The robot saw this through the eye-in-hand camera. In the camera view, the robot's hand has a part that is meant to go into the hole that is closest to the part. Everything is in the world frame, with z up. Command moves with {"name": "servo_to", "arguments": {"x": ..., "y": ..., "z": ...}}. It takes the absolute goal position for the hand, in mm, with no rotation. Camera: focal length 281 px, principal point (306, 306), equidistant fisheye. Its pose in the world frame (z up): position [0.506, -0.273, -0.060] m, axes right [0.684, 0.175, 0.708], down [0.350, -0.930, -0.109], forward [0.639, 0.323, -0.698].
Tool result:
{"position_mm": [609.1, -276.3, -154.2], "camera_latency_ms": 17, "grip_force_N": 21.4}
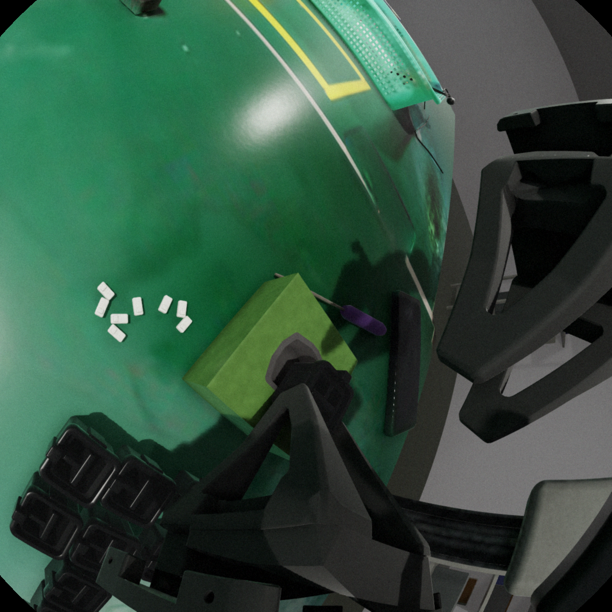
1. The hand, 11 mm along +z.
{"name": "servo_to", "arguments": {"x": 609.1, "y": -276.3, "z": -143.2}}
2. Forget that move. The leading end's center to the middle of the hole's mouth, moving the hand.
{"name": "servo_to", "arguments": {"x": 609.1, "y": -265.1, "z": -156.0}}
